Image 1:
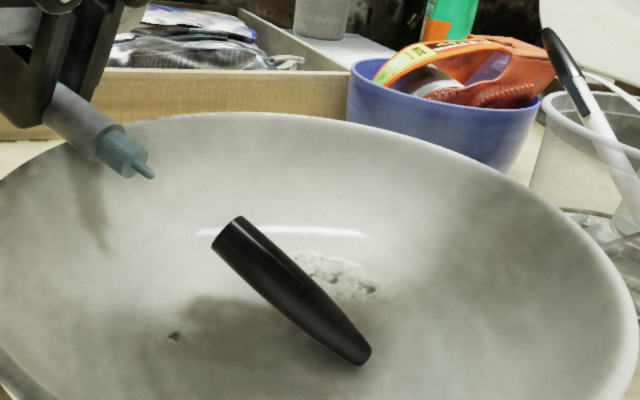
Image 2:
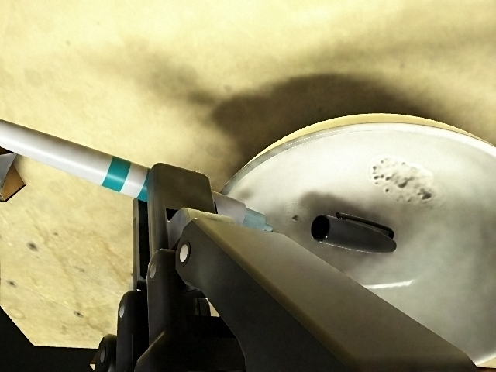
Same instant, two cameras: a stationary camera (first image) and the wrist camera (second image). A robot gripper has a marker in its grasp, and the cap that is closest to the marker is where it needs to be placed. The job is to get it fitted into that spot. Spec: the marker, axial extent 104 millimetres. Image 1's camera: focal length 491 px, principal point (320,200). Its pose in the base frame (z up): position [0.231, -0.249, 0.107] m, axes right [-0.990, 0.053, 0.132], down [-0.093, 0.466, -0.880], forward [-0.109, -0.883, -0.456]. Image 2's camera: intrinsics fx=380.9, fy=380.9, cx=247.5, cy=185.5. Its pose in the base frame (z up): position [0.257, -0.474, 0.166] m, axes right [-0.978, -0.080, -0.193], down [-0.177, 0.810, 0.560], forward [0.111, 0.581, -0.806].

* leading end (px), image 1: (153,177)
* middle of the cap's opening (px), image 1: (226,231)
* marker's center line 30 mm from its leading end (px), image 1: (71,117)
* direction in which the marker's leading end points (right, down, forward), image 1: [0.81, 0.56, -0.16]
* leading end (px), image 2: (272,229)
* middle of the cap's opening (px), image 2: (320,227)
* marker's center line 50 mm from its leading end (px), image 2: (157,188)
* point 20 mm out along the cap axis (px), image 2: (284,218)
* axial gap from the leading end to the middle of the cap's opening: 23 mm
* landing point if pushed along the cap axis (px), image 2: (313,238)
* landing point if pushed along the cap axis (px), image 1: (217,235)

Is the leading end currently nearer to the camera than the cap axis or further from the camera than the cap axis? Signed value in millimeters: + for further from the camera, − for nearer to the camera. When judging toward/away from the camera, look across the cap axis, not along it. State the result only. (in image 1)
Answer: -5

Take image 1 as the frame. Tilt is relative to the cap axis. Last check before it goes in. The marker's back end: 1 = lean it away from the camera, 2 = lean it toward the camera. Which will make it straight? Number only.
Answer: 2

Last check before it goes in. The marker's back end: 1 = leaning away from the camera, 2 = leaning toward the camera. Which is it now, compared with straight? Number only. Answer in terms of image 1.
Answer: 1

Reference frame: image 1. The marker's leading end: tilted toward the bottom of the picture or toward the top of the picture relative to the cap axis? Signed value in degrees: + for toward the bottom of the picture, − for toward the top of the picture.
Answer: -6

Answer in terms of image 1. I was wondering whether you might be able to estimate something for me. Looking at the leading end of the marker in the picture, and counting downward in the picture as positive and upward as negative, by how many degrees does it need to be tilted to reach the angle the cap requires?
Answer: +6°

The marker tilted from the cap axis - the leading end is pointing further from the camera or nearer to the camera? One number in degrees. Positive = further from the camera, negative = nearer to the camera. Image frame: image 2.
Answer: -6

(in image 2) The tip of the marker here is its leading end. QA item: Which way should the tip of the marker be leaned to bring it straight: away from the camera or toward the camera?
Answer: The tip should be leaned 6° away from the camera.
